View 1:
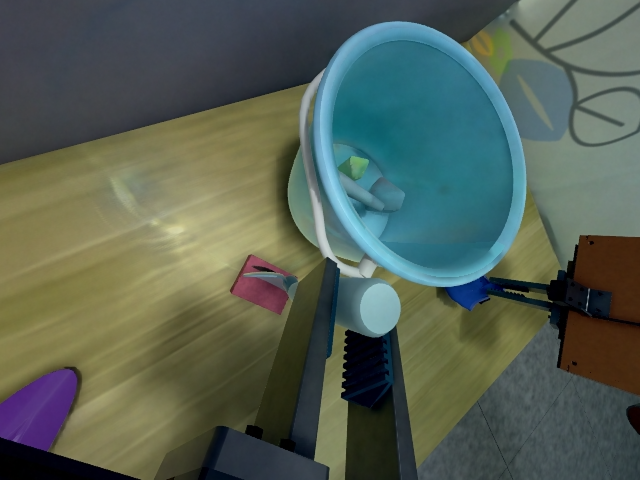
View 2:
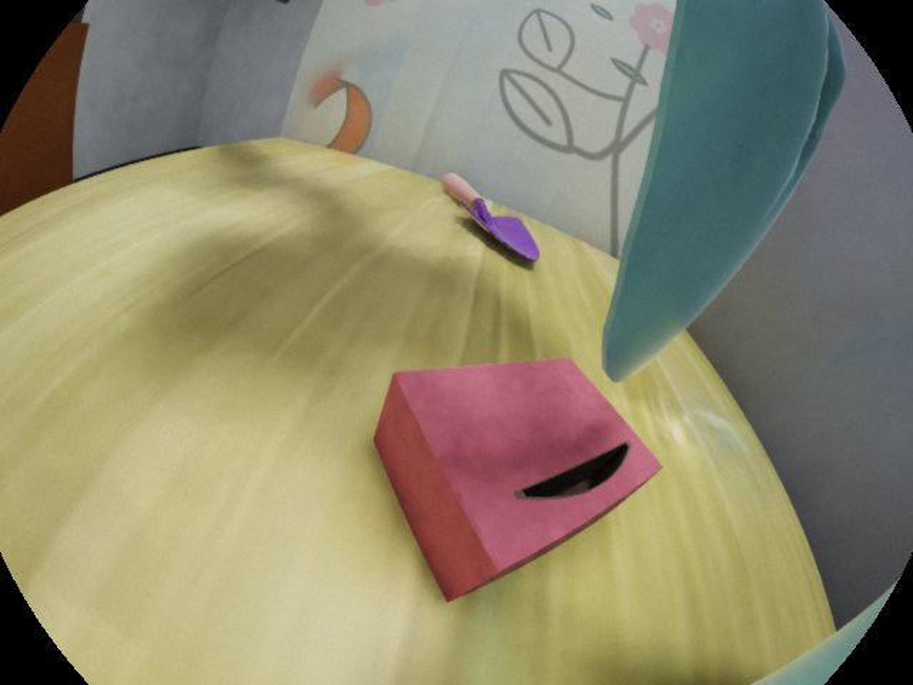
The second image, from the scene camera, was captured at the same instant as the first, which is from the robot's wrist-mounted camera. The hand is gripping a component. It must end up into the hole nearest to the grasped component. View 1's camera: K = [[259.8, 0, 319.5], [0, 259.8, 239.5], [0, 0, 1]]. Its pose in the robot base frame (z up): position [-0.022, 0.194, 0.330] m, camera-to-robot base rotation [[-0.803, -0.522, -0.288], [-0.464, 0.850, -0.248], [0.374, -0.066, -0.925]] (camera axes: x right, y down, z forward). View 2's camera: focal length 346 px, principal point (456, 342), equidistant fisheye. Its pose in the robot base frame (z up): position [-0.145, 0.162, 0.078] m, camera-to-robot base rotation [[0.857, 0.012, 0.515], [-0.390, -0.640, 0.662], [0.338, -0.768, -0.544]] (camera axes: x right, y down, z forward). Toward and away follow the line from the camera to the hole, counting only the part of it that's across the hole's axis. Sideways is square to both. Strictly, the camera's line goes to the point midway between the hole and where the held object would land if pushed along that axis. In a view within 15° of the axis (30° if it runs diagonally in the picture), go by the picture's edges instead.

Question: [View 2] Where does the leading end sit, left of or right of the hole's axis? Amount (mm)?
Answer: Left, 10 mm
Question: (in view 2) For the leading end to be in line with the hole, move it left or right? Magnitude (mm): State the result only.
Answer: Right, 10 mm
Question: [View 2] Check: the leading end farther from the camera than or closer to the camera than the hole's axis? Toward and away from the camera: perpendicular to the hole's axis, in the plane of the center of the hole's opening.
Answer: Farther
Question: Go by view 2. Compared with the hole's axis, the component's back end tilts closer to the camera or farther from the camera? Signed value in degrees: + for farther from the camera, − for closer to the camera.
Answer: -1
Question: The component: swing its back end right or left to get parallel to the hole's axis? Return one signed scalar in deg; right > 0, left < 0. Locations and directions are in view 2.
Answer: -4
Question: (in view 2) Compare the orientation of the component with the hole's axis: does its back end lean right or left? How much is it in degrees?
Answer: Right, 4°
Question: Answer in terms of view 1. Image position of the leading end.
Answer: (268, 281)
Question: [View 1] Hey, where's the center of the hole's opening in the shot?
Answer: (270, 272)
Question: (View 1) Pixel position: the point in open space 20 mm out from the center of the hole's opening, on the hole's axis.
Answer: (274, 273)
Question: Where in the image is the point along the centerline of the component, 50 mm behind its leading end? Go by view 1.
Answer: (280, 282)
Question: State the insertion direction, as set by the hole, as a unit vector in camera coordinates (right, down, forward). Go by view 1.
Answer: [-0.37, 0.07, 0.92]
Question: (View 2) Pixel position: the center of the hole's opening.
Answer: (591, 473)
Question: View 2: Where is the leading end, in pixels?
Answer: (618, 379)
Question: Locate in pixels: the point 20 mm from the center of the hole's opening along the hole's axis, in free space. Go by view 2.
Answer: (647, 416)
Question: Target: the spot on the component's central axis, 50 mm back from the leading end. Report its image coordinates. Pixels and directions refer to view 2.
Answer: (762, 178)
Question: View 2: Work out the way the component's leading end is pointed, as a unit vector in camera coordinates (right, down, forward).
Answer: [-0.37, 0.72, 0.58]
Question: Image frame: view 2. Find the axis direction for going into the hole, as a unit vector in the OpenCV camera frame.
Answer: [-0.34, 0.77, 0.54]
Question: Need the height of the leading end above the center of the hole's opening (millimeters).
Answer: 20 mm
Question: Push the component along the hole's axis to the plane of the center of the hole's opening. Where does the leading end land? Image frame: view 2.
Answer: (569, 439)
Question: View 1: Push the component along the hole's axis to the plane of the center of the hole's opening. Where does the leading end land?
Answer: (265, 280)
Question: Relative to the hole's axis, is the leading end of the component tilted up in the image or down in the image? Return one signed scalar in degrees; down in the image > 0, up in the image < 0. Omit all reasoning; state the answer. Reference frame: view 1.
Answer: +4
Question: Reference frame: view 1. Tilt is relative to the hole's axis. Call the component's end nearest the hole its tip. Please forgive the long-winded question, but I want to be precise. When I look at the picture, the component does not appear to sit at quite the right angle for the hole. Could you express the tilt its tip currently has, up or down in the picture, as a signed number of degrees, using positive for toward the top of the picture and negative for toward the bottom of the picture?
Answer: -4°
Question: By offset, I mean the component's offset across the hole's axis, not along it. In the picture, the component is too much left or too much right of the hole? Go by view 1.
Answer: Too much left
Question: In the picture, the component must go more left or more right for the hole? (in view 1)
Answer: More right
